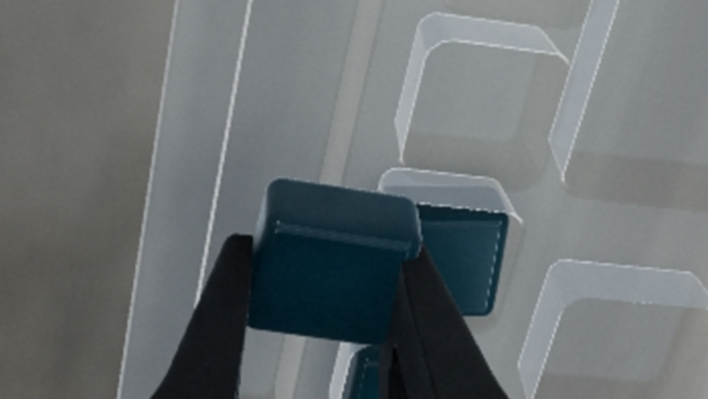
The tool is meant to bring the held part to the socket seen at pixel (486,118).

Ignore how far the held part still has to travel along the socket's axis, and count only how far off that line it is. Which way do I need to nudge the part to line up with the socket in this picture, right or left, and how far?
Right, 26 mm
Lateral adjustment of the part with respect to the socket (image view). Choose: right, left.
Right
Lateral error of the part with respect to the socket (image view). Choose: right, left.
Left
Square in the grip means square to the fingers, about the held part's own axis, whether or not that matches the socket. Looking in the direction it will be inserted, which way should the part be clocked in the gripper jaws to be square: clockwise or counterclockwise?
Counterclockwise
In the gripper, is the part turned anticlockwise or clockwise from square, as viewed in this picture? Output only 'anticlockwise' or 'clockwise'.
clockwise
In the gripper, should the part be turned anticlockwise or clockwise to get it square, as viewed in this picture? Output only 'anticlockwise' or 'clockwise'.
anticlockwise
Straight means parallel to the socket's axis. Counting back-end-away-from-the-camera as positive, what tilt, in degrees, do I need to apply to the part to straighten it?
-5 degrees
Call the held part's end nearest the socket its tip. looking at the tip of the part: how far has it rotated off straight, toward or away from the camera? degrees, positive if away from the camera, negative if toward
-5°
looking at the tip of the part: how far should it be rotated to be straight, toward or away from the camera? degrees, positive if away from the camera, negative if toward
+5°
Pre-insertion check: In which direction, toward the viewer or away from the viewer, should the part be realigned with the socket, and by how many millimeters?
Toward the viewer, 1 mm
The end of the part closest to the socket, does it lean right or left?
It leans right.
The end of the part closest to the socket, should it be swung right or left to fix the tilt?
It should be swung left.
